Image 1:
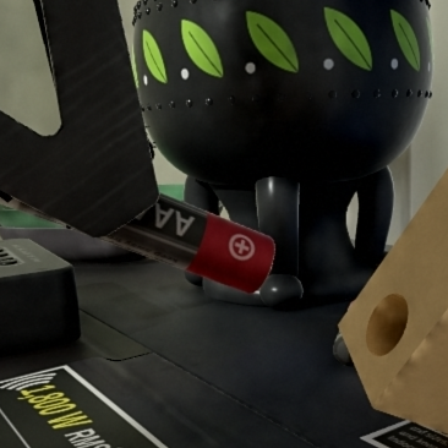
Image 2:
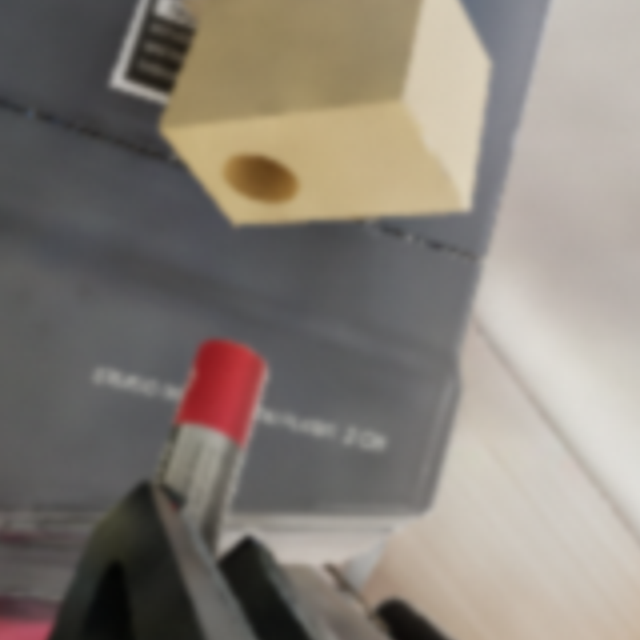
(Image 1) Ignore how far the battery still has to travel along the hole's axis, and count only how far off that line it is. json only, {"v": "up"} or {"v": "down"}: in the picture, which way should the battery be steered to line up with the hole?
{"v": "down"}
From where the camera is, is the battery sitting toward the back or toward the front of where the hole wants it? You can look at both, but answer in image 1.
front
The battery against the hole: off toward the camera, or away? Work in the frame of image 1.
toward the camera
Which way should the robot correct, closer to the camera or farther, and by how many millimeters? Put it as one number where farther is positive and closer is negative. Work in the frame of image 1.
+3.5 mm
